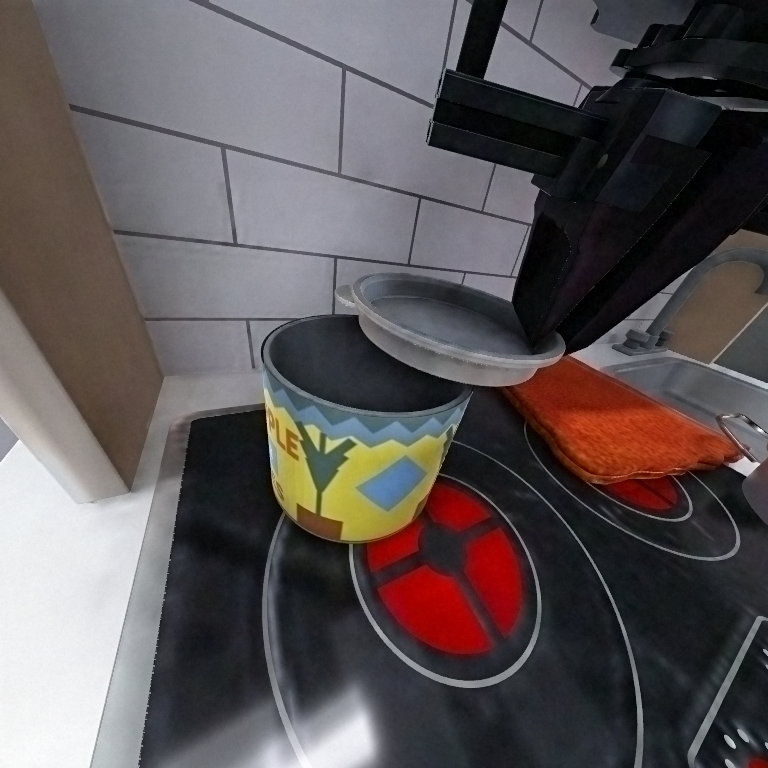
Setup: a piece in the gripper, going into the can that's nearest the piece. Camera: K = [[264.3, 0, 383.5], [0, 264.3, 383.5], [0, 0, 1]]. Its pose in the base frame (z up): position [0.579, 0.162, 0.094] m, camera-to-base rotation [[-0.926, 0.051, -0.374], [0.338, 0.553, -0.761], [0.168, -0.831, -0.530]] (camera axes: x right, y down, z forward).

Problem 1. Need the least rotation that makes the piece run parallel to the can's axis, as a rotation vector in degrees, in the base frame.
[3, 1, 0]
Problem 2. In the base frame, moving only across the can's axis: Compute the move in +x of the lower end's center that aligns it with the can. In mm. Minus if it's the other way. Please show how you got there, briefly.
Move right ≈ -21.0 mm, along [-0.86, 0.50, 0.00]
Move away from the camera ≈ -12.6 mm, along [-0.50, -0.86, 0.00]
x: -21.0 × -0.86 + -12.6 × -0.5 = 24.4 mm
So: 24.4
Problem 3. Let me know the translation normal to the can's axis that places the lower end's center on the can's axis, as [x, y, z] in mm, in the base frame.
[24.5, 0.3, 0.0]
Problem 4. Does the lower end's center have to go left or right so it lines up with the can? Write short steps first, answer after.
Lower end at (445, 333), can at (373, 350)
Gap along the axis ≈ 6.0 mm
Pushed straight in, it lands at (440, 350)
Its miss has a component of 64.8 px right
Scale that way ≈ 3.08 px/mm
Offset = 64.8 / 3.08 = 21.0 mm
So: left
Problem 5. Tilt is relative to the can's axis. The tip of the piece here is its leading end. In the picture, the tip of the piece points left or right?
left
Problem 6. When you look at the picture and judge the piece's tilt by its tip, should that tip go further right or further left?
The tip should go further right.
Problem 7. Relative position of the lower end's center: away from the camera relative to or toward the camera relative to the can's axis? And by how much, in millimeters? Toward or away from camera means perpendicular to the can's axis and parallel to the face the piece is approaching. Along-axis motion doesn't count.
away, 12.6 mm
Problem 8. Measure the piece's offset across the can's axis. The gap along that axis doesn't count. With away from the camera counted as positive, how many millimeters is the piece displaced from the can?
12.6 mm
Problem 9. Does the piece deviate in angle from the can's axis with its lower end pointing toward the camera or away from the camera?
away
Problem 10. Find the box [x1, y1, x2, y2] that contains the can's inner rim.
[270, 316, 468, 411]
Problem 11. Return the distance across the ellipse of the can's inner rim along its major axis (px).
200 px
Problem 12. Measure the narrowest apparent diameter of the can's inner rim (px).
90 px
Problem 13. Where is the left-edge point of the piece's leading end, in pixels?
(361, 311)
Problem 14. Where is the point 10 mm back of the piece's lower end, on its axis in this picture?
(456, 304)
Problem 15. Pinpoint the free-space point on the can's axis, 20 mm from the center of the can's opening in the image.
(384, 283)
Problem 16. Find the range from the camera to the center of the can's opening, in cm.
8.2 cm
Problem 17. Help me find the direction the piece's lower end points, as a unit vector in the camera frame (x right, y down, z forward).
[-0.20, 0.80, 0.57]
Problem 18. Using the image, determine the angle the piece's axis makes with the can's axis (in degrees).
3°
